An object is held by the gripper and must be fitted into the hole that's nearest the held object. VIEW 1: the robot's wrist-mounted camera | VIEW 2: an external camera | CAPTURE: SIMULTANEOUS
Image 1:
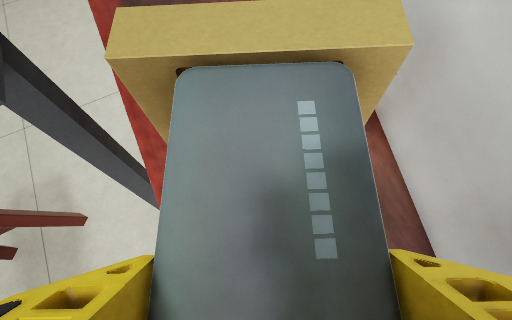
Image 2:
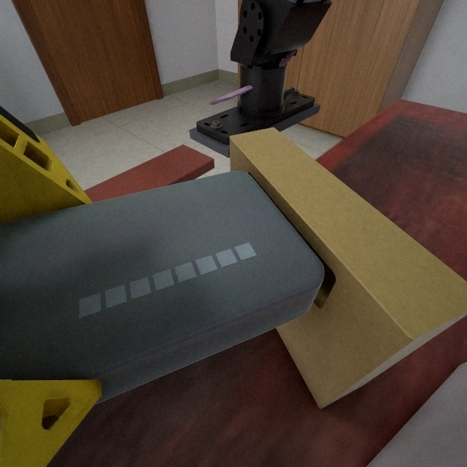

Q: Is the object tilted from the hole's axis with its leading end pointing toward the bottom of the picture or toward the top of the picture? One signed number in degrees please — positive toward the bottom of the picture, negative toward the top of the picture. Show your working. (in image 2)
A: Leading end at (277, 228)
50 mm back along its center line: (163, 264)
If it were straight, that would be at (163, 265)
The difference has a component of 0.9 px toward the top of the picture
At about 2.61 px/mm, that's 0.9 / 2.61 = 0.3 mm
Its tail end leans asin(0.3 / 50) = 0° that way
Answer: 0
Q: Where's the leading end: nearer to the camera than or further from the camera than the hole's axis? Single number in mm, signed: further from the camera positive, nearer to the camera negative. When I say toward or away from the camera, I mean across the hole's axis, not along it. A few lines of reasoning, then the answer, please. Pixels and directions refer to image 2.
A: Image 2: leading end at (277, 228), hole at (279, 231)
Image 1: leading end at (263, 80), hole at (259, 82)
Let g be the gap along the axis, d the offset away from image 2's camera, and s the offset downward in image 2
s ≈ -1.5 mm
In image 2 it looks 0.2 mm out along the axis: 0.91 g + 0.42 d = 0.2
In image 1 it looks 1.8 mm across the axis (right is positive): -0.63 d + 0.78 s = 1.8
Solving: g = 2.4 mm, d = -4.7 mm
Answer: -4.7
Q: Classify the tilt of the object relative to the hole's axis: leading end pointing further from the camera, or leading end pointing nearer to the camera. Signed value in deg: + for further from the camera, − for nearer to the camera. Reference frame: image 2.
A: 0
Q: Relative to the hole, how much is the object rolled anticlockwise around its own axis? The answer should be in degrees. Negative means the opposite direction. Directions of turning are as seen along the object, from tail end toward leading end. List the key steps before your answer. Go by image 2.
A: Across its leading end, its midline runs from (248, 189) to (321, 286)
Matched to the hole, that would run from (248, 189) to (321, 286)
So it's rolled about 0°
Answer: 0
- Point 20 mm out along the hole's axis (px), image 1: (260, 121)
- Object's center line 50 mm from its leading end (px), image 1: (267, 191)
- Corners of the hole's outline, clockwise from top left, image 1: (173, 67), (345, 60), (333, 95), (188, 101)
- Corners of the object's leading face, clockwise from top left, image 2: (249, 170), (330, 267), (313, 301), (247, 206)
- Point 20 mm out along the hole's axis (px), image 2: (239, 244)
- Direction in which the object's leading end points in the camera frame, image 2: [0.93, -0.28, 0.26]
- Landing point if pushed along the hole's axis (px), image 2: (282, 227)
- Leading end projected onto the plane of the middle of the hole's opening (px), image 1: (263, 75)
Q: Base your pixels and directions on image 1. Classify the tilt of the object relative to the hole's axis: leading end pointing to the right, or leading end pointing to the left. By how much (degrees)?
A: 0°
